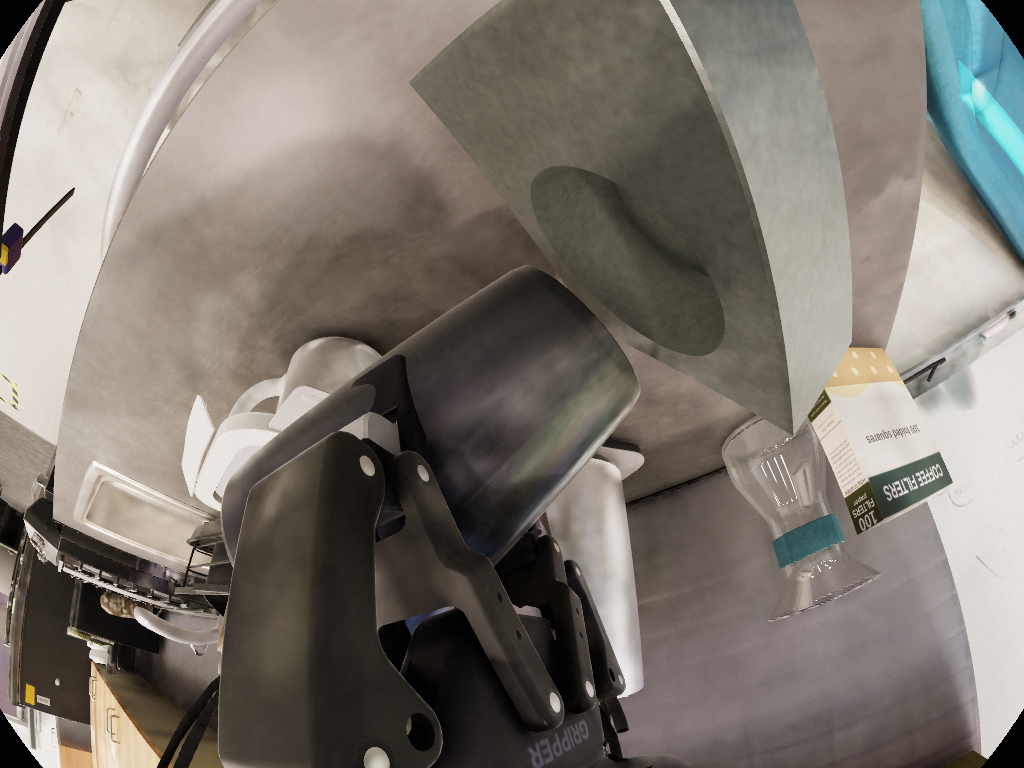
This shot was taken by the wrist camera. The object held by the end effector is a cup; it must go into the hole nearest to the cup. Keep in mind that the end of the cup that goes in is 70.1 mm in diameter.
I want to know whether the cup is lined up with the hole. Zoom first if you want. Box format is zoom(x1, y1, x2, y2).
zoom(430, 70, 900, 540)
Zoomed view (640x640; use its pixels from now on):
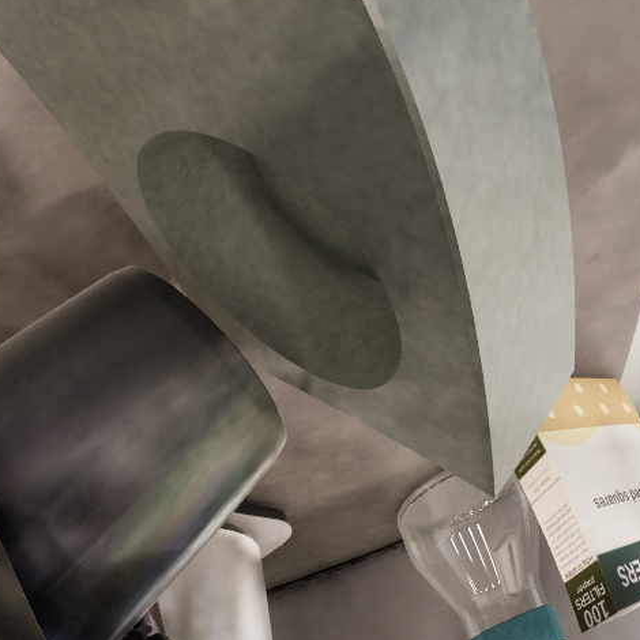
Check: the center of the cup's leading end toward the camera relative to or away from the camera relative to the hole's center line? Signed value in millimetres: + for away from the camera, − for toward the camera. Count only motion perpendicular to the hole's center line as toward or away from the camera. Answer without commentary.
22
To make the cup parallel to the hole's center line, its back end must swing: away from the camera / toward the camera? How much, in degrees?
1° toward
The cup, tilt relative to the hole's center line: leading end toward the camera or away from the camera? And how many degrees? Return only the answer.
1° toward
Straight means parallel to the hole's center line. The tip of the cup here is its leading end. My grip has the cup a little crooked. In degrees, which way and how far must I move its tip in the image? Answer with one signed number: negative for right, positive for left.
4°
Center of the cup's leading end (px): (203, 357)
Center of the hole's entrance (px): (259, 270)
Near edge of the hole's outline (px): (318, 202)
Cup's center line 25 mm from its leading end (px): (129, 424)
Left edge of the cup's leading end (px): (123, 271)
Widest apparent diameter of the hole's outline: 341 px
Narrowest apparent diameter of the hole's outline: 141 px
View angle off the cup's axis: 77°
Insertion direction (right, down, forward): [0.69, -0.72, 0.04]
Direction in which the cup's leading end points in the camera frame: [0.74, -0.67, 0.02]
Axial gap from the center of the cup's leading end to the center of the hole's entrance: 18 mm
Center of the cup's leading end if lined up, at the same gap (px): (205, 325)
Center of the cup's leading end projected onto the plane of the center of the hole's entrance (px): (249, 308)
